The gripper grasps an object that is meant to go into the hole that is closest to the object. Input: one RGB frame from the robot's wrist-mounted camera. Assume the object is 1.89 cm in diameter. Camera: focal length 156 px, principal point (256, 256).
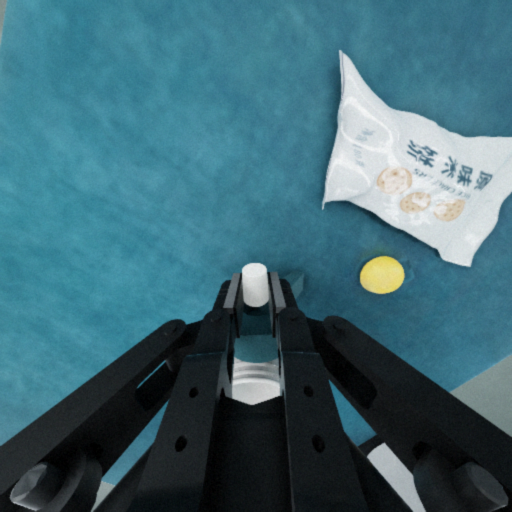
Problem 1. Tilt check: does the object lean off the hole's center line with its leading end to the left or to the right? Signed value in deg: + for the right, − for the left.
0
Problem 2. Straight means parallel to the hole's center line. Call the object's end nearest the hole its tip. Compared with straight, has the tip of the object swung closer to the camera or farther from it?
farther
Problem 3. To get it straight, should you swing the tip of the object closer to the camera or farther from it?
closer
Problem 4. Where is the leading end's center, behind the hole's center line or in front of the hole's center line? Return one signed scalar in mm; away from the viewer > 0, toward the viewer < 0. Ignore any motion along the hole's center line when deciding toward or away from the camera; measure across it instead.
-11
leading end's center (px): (256, 296)
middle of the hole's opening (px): (256, 306)
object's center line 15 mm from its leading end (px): (255, 280)
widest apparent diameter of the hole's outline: 30 px
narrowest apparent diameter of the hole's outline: 18 px
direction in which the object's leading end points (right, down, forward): [0.05, 0.86, 0.51]
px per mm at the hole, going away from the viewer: 0.7
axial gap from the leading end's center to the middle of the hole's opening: 15 mm
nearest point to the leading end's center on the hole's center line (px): (255, 289)
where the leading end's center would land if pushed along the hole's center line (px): (257, 314)
